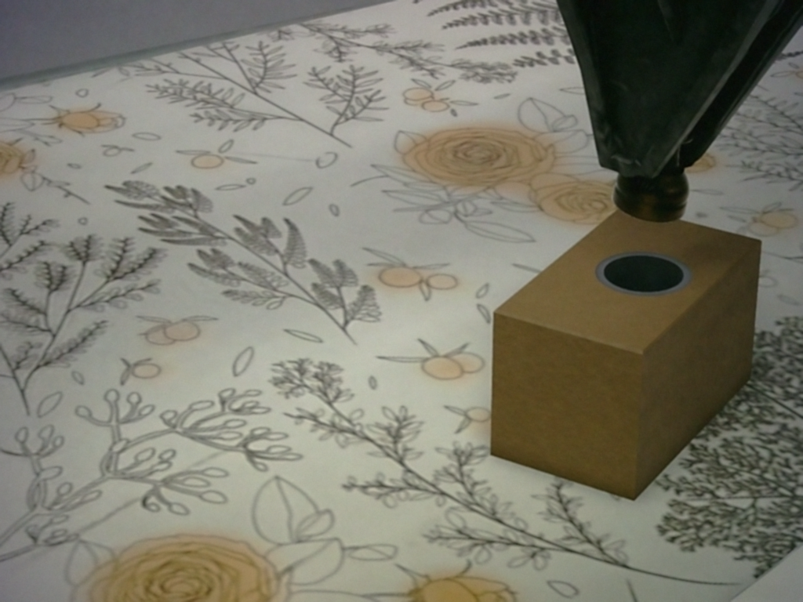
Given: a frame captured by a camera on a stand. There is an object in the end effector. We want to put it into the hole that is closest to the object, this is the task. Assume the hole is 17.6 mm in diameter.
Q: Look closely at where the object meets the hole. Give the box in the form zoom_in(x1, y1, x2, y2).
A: zoom_in(540, 150, 730, 340)
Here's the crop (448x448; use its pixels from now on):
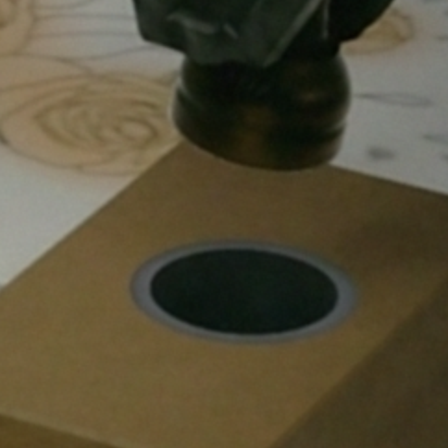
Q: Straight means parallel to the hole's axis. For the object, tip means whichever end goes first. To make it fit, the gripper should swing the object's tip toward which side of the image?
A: Right
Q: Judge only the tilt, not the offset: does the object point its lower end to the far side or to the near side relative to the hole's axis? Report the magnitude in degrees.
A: Far side, 1°
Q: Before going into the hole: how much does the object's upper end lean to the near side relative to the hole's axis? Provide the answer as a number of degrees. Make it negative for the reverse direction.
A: 1
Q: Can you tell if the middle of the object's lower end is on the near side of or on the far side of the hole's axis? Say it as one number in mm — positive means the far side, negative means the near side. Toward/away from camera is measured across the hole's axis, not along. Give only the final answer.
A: 0
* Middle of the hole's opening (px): (243, 291)
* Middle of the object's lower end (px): (254, 130)
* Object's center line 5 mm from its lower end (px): (266, 83)
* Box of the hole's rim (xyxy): [150, 248, 338, 335]
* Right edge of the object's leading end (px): (342, 148)
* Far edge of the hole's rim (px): (246, 248)
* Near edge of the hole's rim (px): (241, 334)
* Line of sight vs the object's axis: 64°
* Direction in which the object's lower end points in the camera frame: [-0.16, 0.85, 0.50]
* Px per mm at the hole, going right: 10.8
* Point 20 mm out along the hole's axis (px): (254, 98)
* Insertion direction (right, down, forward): [0.00, 0.88, 0.47]
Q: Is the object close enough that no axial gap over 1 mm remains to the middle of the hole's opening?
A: No
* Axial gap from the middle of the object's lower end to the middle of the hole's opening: 17 mm
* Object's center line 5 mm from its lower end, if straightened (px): (257, 81)
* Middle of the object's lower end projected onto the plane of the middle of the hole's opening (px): (245, 291)
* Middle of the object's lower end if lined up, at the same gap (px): (252, 131)
